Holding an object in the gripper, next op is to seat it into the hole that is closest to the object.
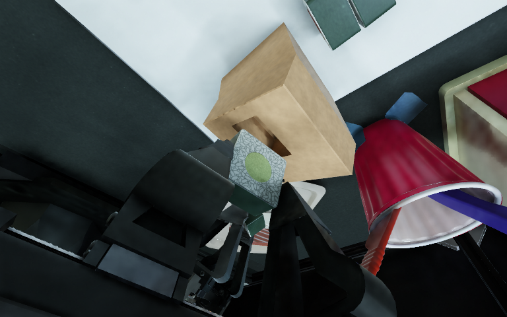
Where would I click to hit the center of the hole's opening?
[262, 140]

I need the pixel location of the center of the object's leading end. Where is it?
[256, 151]

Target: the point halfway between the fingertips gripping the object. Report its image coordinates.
[251, 169]

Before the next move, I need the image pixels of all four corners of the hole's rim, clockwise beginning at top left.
[231, 125], [256, 115], [292, 154], [266, 160]

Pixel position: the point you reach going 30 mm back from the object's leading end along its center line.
[242, 188]

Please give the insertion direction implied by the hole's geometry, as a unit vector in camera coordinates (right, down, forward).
[0.32, -0.79, 0.53]

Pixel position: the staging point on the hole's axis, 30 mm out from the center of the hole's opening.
[247, 175]

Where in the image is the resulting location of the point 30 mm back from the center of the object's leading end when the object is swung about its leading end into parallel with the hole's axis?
[240, 191]

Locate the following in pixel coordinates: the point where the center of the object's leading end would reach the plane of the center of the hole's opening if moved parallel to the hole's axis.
[262, 136]

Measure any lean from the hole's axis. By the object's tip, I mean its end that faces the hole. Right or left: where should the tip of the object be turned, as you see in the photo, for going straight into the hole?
right

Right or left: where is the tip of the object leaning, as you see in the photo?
left

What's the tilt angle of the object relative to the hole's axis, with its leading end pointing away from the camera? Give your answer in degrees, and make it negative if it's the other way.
7.8

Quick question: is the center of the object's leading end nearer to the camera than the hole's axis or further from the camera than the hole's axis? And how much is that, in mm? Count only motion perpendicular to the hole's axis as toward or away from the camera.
nearer, 4 mm

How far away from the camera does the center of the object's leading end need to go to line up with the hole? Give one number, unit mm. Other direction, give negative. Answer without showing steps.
4

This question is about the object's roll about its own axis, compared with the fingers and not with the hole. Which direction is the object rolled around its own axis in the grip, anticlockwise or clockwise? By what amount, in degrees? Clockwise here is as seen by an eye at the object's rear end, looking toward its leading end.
anticlockwise, 1.9 deg

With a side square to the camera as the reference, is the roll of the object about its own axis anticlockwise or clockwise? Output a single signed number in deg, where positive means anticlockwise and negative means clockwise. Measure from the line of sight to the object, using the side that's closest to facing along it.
-22.8

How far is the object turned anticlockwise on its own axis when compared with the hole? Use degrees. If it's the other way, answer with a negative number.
14.4

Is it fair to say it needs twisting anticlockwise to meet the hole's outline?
No
